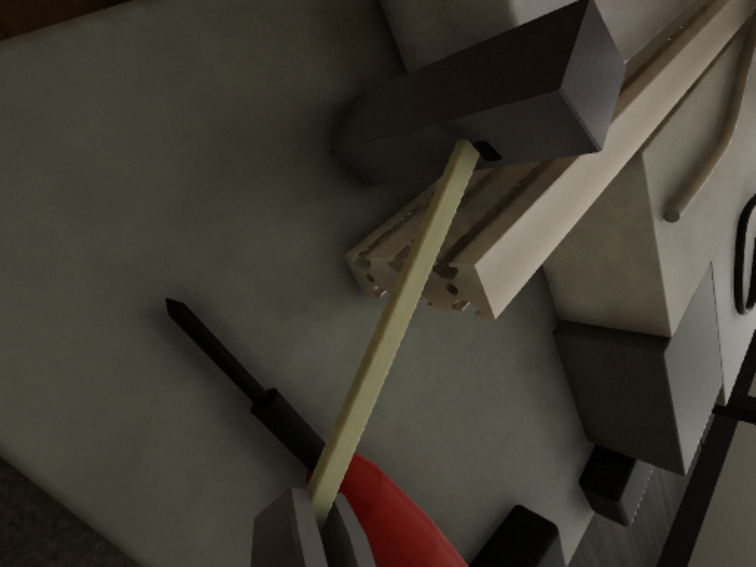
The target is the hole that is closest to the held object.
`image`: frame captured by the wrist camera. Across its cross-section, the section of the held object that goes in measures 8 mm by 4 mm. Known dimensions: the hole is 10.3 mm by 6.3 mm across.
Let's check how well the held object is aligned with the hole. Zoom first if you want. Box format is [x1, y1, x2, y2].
[420, 90, 570, 240]
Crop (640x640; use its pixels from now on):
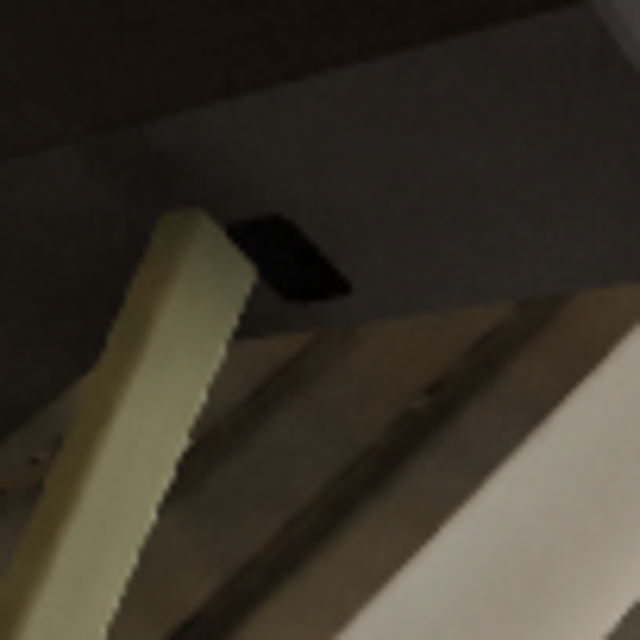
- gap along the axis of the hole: 2.8 mm
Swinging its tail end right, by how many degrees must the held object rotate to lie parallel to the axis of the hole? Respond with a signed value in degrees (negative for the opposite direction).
+3
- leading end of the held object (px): [212, 238]
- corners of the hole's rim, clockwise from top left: [213, 226], [284, 211], [359, 294], [288, 306]
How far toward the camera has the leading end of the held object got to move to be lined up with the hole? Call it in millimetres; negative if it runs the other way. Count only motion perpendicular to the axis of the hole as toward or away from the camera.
-4.4
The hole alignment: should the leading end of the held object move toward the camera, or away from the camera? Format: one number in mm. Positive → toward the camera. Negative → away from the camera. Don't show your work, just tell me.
-4.4
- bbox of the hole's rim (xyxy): [213, 211, 359, 306]
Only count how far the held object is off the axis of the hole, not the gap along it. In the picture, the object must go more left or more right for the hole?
More right
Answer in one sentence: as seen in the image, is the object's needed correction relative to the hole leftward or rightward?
Its needed correction is rightward.
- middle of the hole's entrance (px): [286, 260]
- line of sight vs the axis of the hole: 59°
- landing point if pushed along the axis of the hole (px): [224, 205]
